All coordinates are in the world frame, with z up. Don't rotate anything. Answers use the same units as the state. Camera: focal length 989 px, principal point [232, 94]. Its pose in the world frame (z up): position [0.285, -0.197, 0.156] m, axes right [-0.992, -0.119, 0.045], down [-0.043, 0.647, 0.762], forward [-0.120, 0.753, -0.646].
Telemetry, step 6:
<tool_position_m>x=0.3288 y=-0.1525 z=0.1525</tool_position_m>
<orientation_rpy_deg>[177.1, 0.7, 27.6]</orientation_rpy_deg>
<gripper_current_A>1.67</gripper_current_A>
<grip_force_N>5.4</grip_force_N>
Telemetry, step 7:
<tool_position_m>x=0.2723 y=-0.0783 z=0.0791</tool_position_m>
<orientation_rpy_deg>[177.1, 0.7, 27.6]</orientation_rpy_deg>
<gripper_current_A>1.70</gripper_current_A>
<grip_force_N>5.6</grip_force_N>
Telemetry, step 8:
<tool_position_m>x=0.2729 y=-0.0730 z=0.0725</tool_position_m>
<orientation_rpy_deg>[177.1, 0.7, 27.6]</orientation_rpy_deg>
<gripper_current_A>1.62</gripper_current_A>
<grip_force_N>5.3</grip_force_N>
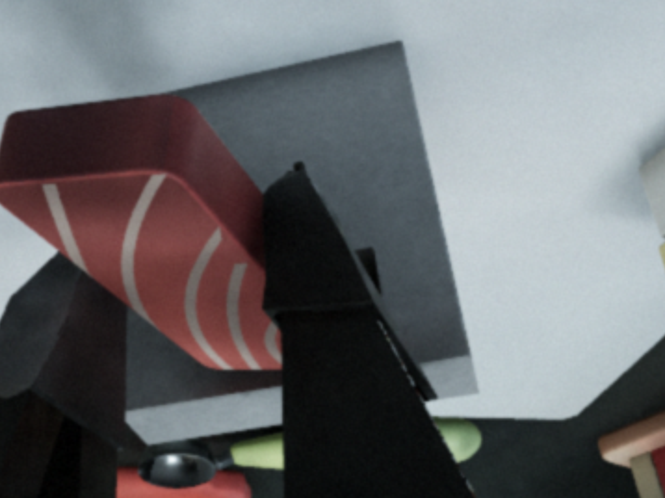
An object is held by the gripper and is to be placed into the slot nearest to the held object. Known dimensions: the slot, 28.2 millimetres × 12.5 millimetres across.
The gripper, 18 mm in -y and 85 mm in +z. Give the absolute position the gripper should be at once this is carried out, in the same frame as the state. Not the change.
x=0.2729 y=-0.0910 z=0.1575
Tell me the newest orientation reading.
[177.1, 0.7, 27.6]
